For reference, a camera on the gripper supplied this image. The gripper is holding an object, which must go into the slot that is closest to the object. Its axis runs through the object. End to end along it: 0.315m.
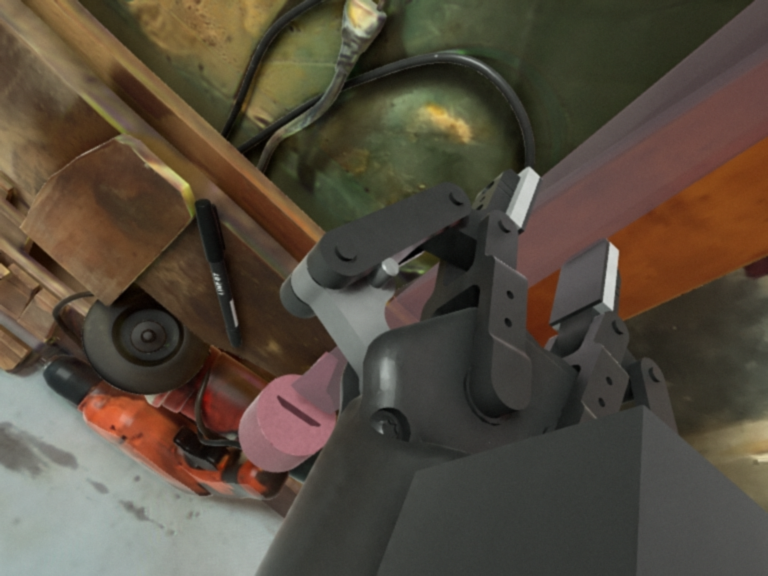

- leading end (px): [310, 400]
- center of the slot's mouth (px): [298, 412]
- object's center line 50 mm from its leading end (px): [344, 375]
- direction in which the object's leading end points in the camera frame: [-0.54, 0.47, 0.70]
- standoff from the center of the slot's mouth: 2.10 cm
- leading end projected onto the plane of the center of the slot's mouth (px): [299, 410]
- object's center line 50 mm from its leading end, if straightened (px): [340, 371]
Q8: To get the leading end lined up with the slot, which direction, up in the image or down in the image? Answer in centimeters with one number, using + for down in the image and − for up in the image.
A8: +0.18
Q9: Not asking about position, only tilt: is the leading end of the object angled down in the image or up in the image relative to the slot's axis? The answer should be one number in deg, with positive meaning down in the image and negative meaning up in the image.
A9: -2
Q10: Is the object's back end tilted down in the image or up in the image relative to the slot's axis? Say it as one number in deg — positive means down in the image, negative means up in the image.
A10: +2
